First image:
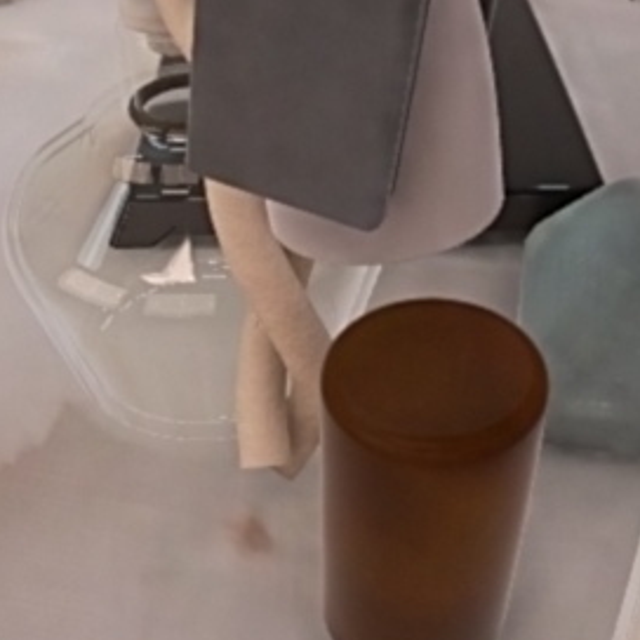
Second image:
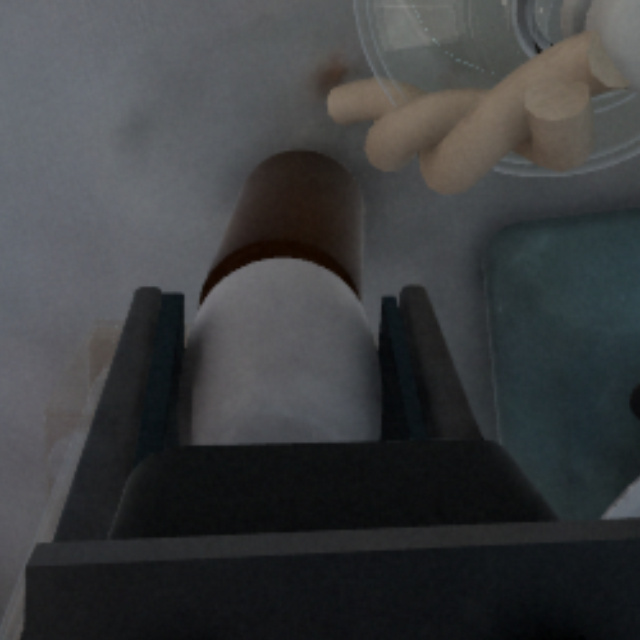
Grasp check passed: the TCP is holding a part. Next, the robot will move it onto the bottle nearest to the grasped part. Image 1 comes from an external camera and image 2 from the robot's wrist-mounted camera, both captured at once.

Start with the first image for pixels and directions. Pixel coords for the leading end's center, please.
(386, 206)

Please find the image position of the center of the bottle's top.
(436, 361)

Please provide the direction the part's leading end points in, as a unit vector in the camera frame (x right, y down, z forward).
[0.21, 0.88, 0.44]

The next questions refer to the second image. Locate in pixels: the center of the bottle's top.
(280, 321)

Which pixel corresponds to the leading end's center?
(281, 343)

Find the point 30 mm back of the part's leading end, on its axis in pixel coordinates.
(281, 424)

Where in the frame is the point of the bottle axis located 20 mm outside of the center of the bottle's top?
(270, 379)

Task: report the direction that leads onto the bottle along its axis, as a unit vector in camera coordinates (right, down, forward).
[-0.04, -0.29, 0.96]

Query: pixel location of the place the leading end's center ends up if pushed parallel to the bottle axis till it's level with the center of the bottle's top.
(290, 283)

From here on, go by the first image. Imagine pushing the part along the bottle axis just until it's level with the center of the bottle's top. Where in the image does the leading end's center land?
(383, 339)

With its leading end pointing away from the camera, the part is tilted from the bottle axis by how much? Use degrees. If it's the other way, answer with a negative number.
-6.7

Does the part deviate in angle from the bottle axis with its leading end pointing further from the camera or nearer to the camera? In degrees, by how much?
Nearer, 6.7 degrees

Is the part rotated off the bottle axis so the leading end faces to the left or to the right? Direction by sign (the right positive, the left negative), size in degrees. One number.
8.0

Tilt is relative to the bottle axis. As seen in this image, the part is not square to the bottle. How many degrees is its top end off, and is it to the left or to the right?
8.0 degrees, to the left

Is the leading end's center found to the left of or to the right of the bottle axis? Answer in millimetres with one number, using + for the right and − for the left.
-7

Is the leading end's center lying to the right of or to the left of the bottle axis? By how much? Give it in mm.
Left, 7 mm

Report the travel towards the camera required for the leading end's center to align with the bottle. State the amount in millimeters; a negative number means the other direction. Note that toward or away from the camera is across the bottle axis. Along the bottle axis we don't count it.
4

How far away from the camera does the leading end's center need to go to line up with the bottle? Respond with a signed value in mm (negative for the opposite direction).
-4

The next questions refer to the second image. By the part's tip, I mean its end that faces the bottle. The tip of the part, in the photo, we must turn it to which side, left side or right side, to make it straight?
right

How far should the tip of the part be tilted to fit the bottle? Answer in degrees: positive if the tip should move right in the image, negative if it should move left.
+3.1°

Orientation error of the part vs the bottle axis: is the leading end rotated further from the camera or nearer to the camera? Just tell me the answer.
Further

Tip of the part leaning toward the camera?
No

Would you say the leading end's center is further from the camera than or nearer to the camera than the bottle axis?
Nearer

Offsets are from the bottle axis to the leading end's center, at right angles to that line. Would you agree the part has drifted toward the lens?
Yes
